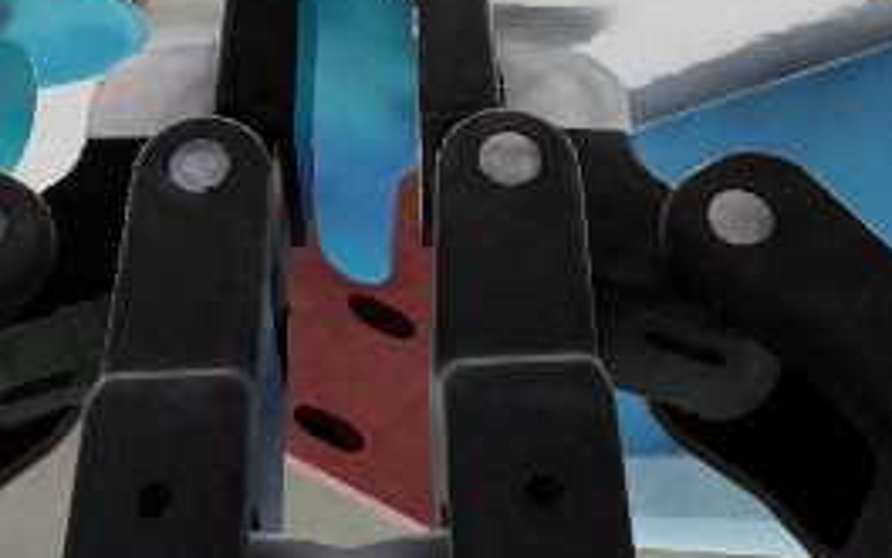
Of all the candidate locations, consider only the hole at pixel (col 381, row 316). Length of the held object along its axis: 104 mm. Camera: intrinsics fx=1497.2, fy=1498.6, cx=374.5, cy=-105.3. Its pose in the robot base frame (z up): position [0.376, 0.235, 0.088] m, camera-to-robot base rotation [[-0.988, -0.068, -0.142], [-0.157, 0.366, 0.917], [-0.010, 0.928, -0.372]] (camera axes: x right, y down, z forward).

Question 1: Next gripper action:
Tilt the held object's tail end 8° right and 11° toward the bottom of the picture, pivoting on its leading end. Shift the held object 9 mm right and 3 mm toward the bottom of the picture. Then guide it straight in.

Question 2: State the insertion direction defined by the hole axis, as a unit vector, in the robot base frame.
[0.00, 1.00, 0.00]

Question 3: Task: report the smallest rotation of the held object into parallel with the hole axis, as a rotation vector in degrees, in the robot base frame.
[-11, 0, -8]

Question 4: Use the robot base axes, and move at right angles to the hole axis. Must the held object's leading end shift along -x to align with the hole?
Yes

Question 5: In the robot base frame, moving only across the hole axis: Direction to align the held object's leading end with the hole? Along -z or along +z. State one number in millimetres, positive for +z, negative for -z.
3

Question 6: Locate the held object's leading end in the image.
[355, 273]

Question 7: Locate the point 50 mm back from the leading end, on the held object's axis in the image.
[356, 143]

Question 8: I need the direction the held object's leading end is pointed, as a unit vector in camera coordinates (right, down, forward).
[-0.01, 0.54, 0.84]

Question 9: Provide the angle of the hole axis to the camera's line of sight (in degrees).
11°

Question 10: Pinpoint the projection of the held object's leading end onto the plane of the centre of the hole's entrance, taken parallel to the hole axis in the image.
[330, 296]
